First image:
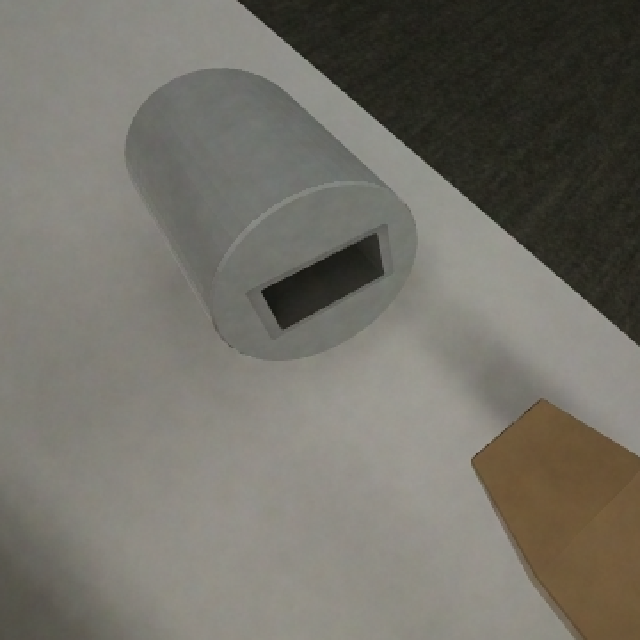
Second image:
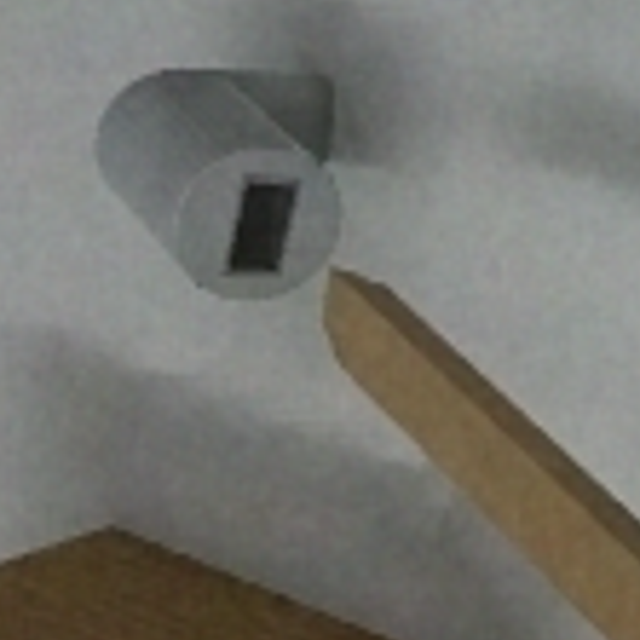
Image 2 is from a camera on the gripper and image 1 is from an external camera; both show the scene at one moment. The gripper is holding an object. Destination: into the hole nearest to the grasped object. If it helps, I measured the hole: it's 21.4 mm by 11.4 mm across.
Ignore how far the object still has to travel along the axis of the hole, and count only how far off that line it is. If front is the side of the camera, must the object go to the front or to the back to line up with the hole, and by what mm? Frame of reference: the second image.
To the back, 7 mm.
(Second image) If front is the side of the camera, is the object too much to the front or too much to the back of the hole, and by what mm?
Too much to the front, 7 mm.
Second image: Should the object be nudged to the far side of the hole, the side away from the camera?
Yes
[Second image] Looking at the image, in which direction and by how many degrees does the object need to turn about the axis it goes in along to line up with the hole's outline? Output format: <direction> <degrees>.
clockwise 5.4
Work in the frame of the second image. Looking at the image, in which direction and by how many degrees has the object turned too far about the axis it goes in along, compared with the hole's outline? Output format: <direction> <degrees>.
counterclockwise 5.4
